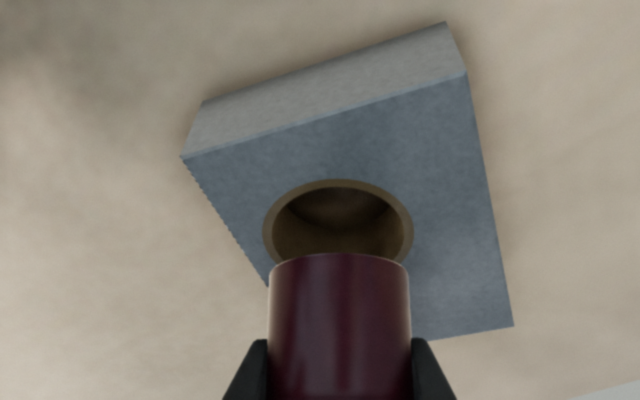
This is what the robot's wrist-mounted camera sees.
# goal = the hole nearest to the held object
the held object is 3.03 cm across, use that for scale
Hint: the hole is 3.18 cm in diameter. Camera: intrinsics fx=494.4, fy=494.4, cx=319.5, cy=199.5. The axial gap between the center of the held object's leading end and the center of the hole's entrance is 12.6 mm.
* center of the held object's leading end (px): [338, 276]
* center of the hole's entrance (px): [337, 237]
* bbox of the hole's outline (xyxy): [271, 186, 404, 280]
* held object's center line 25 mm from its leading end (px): [339, 398]
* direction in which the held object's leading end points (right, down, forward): [0.01, -0.89, 0.45]
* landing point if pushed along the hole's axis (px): [338, 236]
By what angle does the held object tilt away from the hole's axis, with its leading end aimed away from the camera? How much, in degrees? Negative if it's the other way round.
-22
